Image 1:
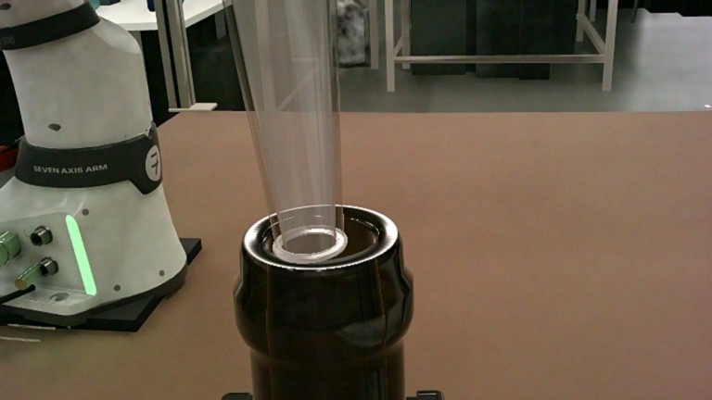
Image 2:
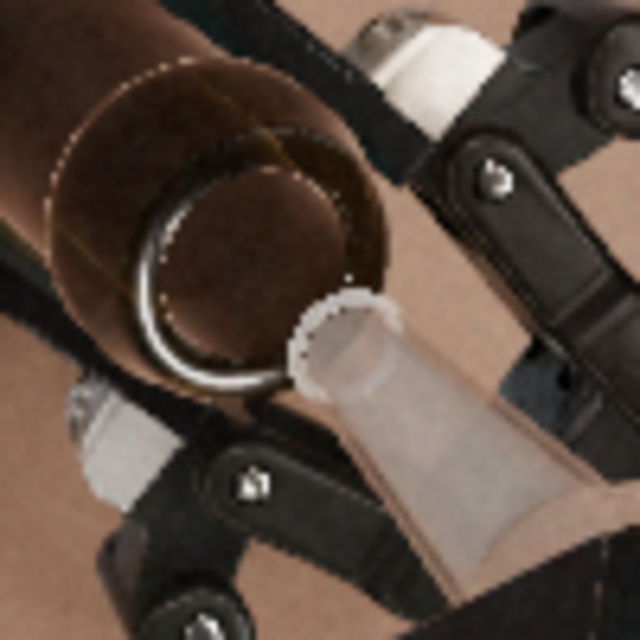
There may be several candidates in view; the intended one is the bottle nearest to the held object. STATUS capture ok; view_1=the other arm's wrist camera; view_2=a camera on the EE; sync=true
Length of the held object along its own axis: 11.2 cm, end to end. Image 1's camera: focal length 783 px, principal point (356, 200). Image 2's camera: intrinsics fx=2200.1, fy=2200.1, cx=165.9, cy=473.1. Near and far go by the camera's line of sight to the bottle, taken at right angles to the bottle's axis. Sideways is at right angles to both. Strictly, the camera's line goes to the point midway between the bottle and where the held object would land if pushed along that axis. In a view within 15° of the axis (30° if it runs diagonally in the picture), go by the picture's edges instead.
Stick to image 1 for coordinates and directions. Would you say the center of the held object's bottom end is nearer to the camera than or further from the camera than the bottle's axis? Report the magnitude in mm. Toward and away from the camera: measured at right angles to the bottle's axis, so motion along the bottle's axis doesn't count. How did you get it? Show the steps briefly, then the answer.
Image 1: leading end at (310, 248), bottle at (320, 234)
Image 2: leading end at (343, 343), bottle at (259, 270)
Let g be the gap along the axis, d the offset away from image 1's camera, and s the offset to the right in image 1
s ≈ -1.9 mm
In image 1 it looks -2.1 mm out along the axis: 0.91 g + 0.41 d = -2.1
In image 2 it looks 10.9 mm out along the axis: 0.53 g - 0.83 d - 0.17 s = 10.9
Solving: g = 2.7 mm, d = -11.0 mm
Answer: Nearer, 11.0 mm
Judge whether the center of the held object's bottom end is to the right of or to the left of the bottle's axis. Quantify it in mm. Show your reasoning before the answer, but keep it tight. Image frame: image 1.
Leading end at (310, 248), bottle at (320, 234)
Gap along the axis ≈ 2.7 mm
Pushed straight in, it lands at (311, 262)
Its miss has a component of 10.8 px to the left
Scale that way ≈ 5.84 px/mm
Offset = 10.8 / 5.84 = 1.8 mm
Answer: Left, 1.8 mm
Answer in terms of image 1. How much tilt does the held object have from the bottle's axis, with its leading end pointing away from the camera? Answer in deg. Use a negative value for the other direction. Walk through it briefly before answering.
If it were straight, the held object would be seen about 65° from end-on
It's seen about 64° from end-on
Its rear end leans 65 - 64 = 1° nearer to the camera, so its leading end points further from the camera
Answer: 1
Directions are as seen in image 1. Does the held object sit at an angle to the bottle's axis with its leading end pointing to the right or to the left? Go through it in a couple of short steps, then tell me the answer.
Leading end at (310, 248)
30 mm back along its center line: (288, 67)
If it were straight, that would be at (297, 66)
The difference has a component of 9.6 px to the left
At about 6.73 px/mm, that's 9.6 / 6.73 = 1.4 mm
Its rear end leans asin(1.4 / 30) = 3° that way, so its leading end points to the right
Answer: Right
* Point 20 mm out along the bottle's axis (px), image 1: (313, 126)
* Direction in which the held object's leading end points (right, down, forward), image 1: [0.09, 0.92, 0.39]
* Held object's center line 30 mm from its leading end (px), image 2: (482, 493)
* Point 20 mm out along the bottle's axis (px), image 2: (346, 352)
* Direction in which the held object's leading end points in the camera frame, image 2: [-0.34, -0.48, 0.81]
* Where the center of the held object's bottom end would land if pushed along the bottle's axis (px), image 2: (332, 333)
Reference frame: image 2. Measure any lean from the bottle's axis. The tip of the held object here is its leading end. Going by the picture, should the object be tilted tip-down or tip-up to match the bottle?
tip-down
